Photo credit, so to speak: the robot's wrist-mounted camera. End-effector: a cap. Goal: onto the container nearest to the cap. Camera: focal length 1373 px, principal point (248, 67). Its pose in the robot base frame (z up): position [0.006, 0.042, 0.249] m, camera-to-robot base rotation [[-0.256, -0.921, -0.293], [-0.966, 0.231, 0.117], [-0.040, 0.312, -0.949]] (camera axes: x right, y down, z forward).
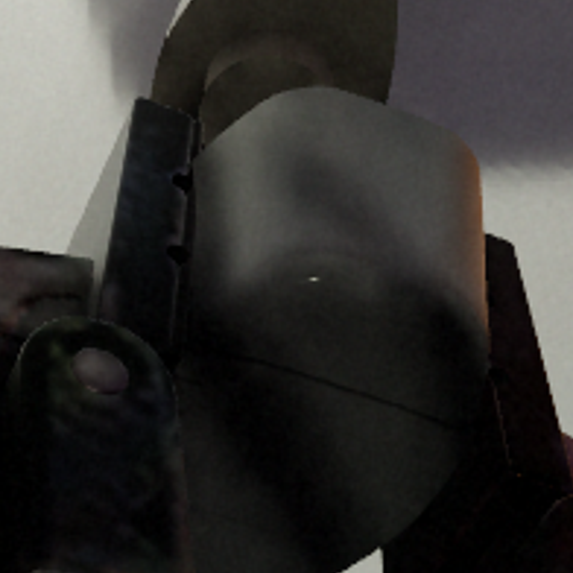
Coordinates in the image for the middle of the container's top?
(267, 122)
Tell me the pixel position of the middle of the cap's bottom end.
(297, 268)
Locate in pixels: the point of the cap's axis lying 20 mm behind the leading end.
(288, 429)
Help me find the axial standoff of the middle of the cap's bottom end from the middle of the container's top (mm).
42.2 mm
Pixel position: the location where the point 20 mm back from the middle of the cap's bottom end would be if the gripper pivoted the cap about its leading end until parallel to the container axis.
(296, 372)
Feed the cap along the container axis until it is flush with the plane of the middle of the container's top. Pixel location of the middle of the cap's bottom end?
(299, 121)
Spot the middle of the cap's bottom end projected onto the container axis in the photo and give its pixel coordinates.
(256, 269)
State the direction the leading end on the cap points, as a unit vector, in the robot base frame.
[0.30, -0.11, -0.95]
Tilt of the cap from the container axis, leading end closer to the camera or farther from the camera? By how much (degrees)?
Closer, 19°
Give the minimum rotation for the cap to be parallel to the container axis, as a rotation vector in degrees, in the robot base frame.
[7, 17, 0]
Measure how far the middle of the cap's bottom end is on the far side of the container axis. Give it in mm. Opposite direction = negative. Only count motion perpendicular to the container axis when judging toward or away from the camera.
-0.4
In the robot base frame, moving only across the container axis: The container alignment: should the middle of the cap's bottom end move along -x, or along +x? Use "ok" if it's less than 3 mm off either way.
ok
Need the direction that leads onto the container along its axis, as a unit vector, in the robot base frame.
[0.00, 0.00, -1.00]
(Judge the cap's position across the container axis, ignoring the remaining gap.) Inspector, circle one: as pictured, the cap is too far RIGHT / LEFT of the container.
Right
